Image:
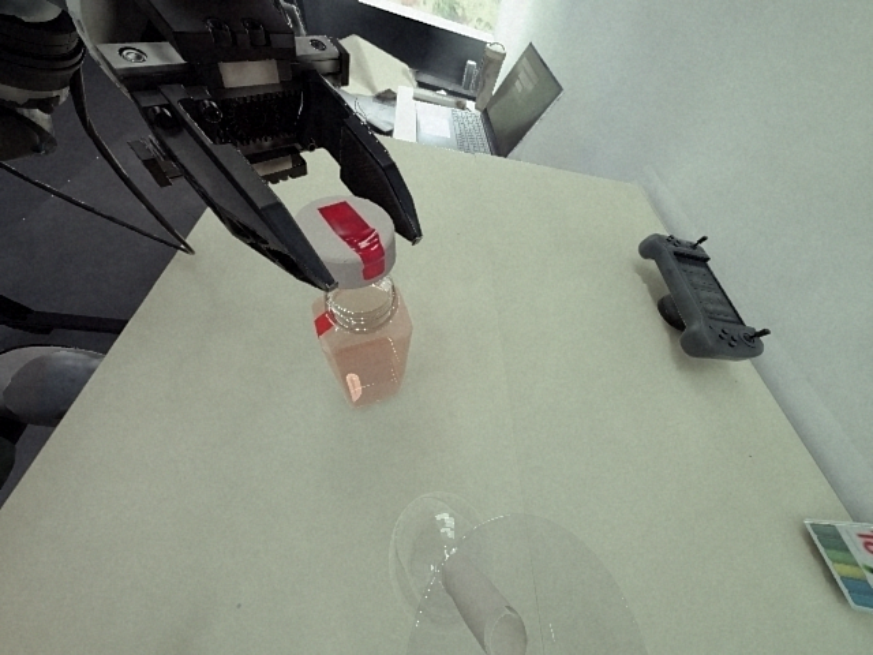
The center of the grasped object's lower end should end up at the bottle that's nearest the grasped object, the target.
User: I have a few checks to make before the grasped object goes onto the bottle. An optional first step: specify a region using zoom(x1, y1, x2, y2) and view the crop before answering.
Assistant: zoom(250, 190, 420, 360)
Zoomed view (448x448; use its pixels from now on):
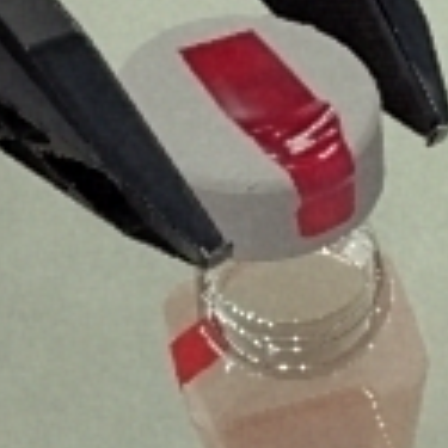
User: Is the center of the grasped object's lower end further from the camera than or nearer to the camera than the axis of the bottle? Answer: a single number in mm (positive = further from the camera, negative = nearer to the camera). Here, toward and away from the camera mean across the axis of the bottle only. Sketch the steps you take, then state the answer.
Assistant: Lower end at (262, 165), bottle at (291, 250)
Gap along the axis ≈ 24.2 mm
Pushed straight on, it lands at (275, 256)
Its miss has a component of 4.1 px nearer to the camera
Scale that way ≈ 4.08 px/mm
Offset = 4.1 / 4.08 = 1.0 mm
So: -1.0
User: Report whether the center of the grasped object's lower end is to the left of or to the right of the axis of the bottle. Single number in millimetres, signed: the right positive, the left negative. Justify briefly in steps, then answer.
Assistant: Lower end at (262, 165), bottle at (291, 250)
Gap along the axis ≈ 24.2 mm
Pushed straight on, it lands at (275, 256)
Its miss has a component of 16.6 px to the left
Scale that way ≈ 5.29 px/mm
Offset = 16.6 / 5.29 = 3.1 mm
So: -3.1
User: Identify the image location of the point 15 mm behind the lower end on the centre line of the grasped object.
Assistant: (250, 89)
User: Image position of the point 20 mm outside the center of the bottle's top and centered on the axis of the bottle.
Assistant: (283, 178)
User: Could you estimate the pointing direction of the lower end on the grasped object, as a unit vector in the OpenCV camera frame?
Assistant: [-0.17, 0.50, 0.85]
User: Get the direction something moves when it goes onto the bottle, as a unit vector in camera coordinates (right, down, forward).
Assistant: [-0.18, 0.49, 0.85]
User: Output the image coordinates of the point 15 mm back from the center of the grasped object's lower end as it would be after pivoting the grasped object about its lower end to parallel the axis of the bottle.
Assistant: (251, 90)
